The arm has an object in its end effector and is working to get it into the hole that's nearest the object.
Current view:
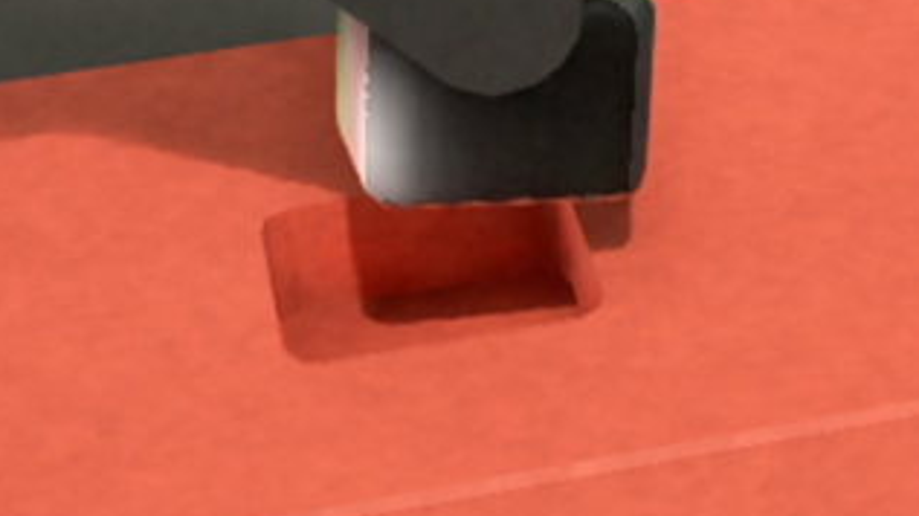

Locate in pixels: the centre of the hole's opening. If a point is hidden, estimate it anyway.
(429, 261)

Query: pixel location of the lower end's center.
(488, 170)

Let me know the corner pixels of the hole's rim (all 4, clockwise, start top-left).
(257, 213), (557, 164), (610, 312), (286, 368)

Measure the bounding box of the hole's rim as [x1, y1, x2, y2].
[257, 164, 610, 368]

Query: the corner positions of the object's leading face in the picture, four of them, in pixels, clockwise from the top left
(332, 134), (596, 125), (652, 207), (368, 220)

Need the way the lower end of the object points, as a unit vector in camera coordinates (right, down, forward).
[-0.07, 0.94, 0.32]

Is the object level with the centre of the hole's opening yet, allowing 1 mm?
no

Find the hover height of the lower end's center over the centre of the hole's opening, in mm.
5.3 mm

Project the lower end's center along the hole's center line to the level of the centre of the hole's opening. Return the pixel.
(496, 257)

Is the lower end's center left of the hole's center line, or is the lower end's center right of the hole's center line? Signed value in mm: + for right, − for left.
3.4

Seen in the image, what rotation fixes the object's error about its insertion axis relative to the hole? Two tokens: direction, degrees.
clockwise 2

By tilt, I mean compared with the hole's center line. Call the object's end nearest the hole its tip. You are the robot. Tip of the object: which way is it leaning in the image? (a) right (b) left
b

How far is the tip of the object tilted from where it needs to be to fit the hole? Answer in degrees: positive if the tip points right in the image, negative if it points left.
-7°

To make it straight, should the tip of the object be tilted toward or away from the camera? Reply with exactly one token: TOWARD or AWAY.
AWAY

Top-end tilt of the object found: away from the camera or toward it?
The top end is tilted 12° away from the camera.

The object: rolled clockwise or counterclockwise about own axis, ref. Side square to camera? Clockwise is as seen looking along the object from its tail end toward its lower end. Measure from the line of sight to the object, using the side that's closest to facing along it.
counterclockwise

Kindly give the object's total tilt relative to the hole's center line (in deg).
14°
